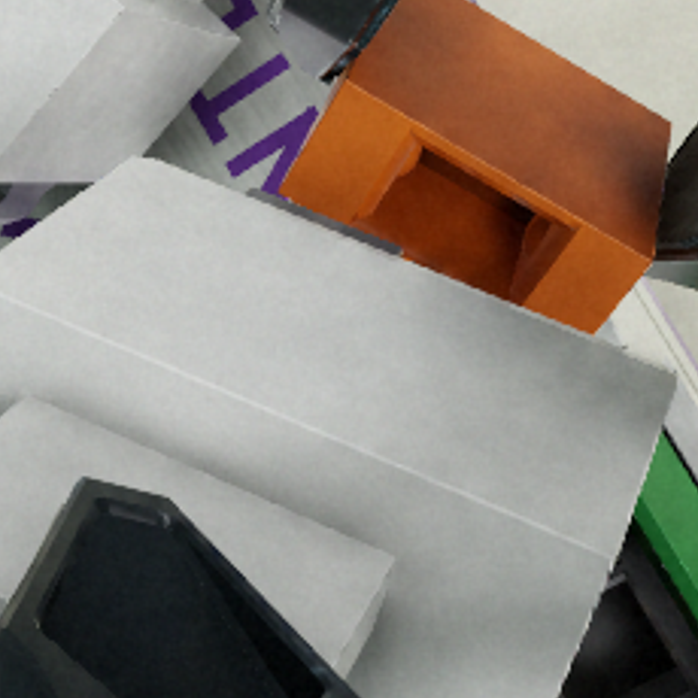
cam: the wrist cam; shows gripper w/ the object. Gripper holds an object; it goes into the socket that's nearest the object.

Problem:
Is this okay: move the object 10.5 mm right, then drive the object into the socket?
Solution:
No. Tilt the object's rear end 8.7 deg right and 7.7 deg to the far side, pivoting on its leading end. Turn it 14.3 deg clockwise, as seen from its rear end. Then make that move, and push it straight in.

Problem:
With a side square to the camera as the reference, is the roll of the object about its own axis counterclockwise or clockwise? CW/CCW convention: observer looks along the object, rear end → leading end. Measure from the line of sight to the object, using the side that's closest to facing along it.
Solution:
counterclockwise

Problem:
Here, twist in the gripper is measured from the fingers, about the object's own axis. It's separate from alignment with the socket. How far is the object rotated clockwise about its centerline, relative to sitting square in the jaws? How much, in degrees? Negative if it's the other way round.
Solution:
-13.5

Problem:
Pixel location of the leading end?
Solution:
[326, 245]

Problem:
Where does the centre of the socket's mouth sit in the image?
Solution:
[461, 224]

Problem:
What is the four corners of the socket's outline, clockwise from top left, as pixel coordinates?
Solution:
[411, 139], [567, 229], [509, 306], [359, 220]

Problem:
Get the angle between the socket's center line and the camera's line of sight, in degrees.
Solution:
32.4 deg

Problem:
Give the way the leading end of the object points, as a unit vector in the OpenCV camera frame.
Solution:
[0.33, -0.37, 0.87]

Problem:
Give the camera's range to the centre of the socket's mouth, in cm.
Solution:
15.2 cm

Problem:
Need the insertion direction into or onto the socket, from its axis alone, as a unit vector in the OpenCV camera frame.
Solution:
[0.23, -0.53, 0.81]

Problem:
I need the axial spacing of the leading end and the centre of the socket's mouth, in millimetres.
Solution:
11.2 mm

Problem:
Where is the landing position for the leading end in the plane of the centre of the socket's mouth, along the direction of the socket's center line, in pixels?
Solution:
[354, 180]

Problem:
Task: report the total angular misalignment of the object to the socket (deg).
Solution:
11.6 deg

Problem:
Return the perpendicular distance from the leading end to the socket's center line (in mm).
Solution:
10.5 mm
